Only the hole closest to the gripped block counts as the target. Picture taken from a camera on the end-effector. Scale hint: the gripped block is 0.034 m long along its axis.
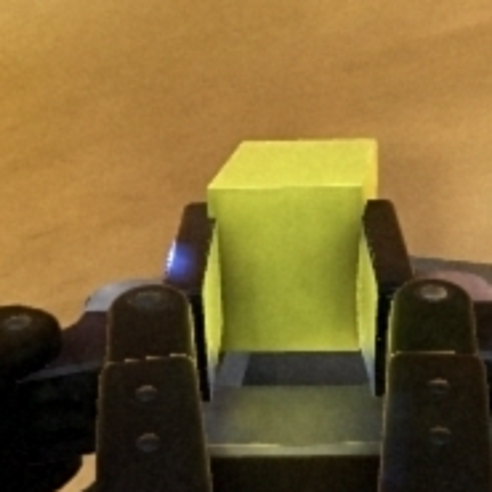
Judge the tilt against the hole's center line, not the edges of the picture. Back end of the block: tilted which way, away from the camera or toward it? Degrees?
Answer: Away from the camera, 18°
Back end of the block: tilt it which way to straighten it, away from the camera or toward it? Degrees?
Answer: Toward the camera, 18°
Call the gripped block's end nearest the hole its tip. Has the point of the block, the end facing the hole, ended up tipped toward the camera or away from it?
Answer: Toward the camera
